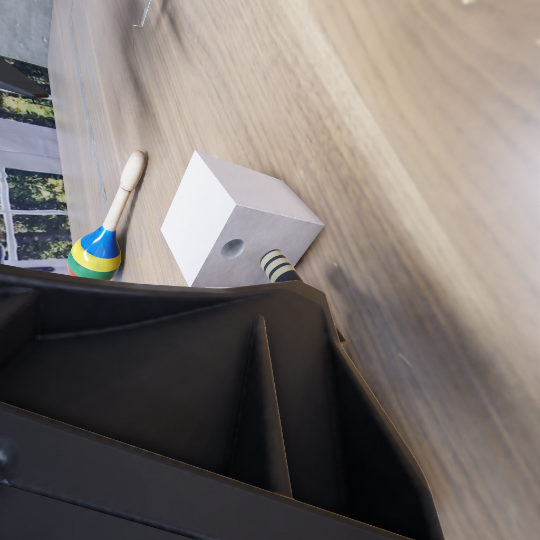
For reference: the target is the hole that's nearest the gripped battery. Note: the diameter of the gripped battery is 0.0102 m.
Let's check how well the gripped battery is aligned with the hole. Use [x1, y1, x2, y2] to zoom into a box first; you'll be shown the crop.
[180, 200, 310, 330]
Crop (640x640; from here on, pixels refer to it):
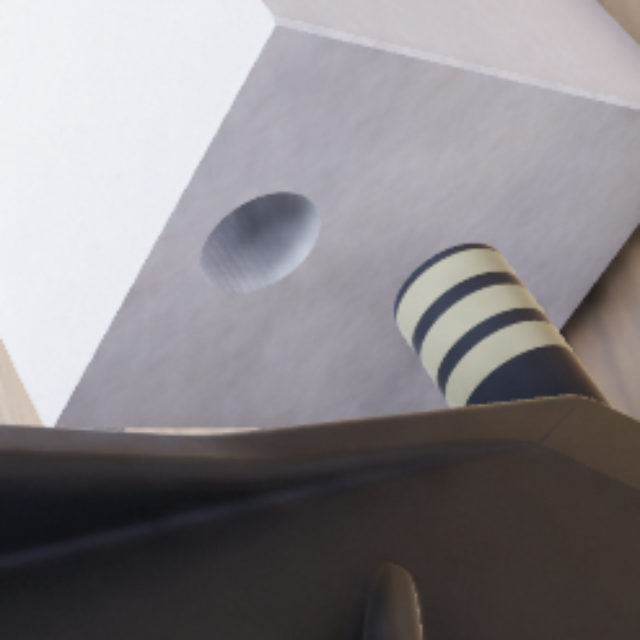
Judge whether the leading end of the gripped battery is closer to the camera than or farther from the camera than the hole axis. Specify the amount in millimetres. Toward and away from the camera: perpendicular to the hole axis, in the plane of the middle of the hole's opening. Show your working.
Leading end at (441, 278), hole at (261, 243)
Gap along the axis ≈ 14.0 mm
Pushed straight in, it lands at (360, 170)
Its miss has a component of 3.2 px closer to the camera
Scale that way ≈ 7.38 px/mm
Offset = 3.2 / 7.38 = 0.4 mm
=> closer, 0.4 mm
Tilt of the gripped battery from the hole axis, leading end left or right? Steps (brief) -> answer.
Leading end at (441, 278)
10 mm back along its center line: (501, 366)
If it were straight, that would be at (505, 364)
The difference has a component of 3.6 px left
At about 12.88 px/mm, that's 3.6 / 12.88 = 0.3 mm
Its rear end leans asin(0.3 / 10) = 2° that way, so its leading end points right
=> right
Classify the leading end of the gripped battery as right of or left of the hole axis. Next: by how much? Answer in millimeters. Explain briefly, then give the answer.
Leading end at (441, 278), hole at (261, 243)
Gap along the axis ≈ 14.0 mm
Pushed straight in, it lands at (360, 170)
Its miss has a component of 123.6 px right
Scale that way ≈ 11.63 px/mm
Offset = 123.6 / 11.63 = 10.6 mm
=> right, 10.6 mm
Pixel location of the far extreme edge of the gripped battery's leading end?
(459, 308)
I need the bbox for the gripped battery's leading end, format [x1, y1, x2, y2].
[385, 231, 496, 324]
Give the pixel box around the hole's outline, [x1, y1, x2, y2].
[200, 192, 320, 292]
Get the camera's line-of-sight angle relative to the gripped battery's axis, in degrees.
56 deg
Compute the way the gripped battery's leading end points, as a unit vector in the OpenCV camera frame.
[-0.47, -0.70, 0.54]
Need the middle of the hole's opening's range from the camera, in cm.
13.3 cm
